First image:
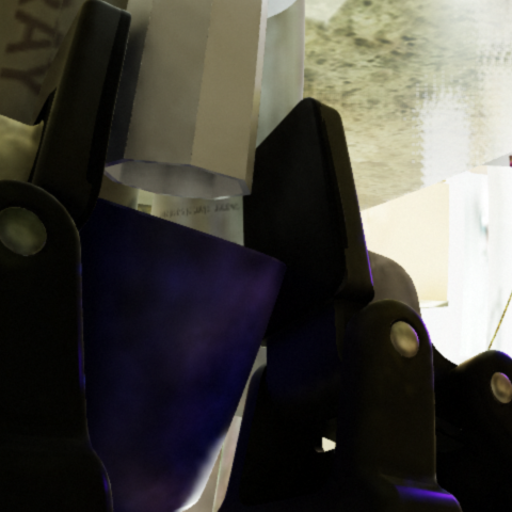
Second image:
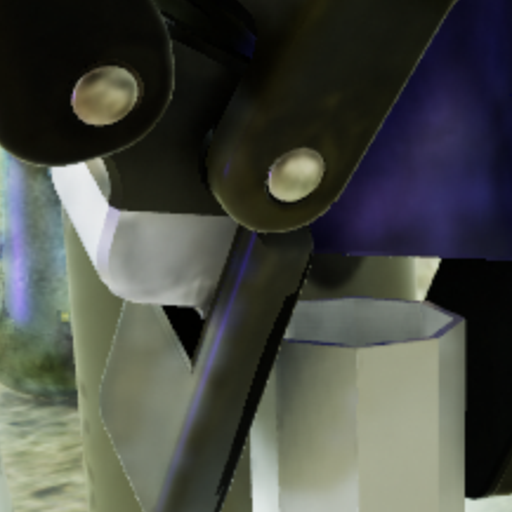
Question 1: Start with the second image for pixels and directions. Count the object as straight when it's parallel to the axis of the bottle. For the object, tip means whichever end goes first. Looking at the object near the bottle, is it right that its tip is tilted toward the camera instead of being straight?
Yes
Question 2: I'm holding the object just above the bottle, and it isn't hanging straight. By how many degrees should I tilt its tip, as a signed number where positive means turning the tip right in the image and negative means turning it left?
3°
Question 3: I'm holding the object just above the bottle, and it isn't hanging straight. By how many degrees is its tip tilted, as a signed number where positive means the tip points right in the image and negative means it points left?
-3°
